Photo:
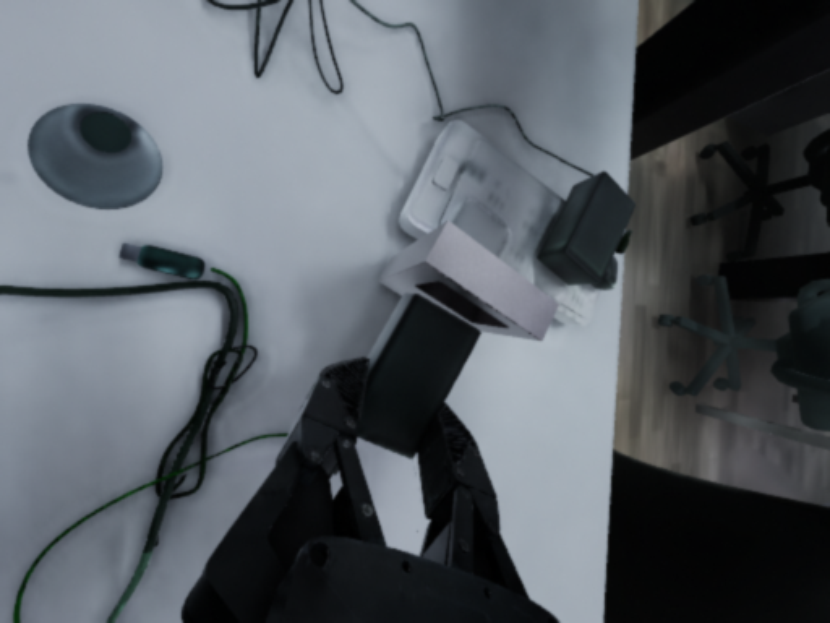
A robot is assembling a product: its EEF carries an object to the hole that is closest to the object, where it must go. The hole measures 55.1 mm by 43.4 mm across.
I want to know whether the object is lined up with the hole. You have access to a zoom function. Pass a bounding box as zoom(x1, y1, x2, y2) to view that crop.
zoom(290, 210, 580, 500)
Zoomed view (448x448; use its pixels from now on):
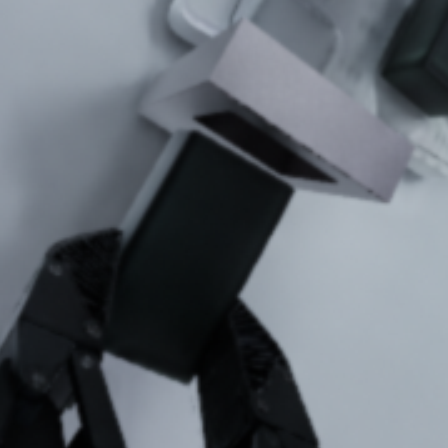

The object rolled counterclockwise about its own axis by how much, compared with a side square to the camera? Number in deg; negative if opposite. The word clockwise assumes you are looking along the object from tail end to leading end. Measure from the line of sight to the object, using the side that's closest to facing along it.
-16

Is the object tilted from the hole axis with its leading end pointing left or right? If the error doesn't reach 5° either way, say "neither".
neither

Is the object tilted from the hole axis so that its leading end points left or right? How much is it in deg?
Right, 1°

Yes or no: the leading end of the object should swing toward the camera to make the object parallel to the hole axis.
No

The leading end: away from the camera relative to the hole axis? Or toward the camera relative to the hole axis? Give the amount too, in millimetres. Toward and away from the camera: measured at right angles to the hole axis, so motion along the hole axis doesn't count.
Hard to tell from this view: somewhere between 13 mm toward and 6 mm away. I'd look again from closer, or from another side.

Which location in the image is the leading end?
[233, 154]

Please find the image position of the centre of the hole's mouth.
[261, 148]

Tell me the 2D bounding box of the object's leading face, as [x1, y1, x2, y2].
[177, 126, 297, 187]

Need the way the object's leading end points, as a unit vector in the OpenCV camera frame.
[0.49, -0.87, 0.04]

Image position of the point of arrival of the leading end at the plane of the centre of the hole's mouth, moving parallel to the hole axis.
[241, 140]

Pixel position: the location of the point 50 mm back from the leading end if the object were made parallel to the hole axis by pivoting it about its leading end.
[176, 261]
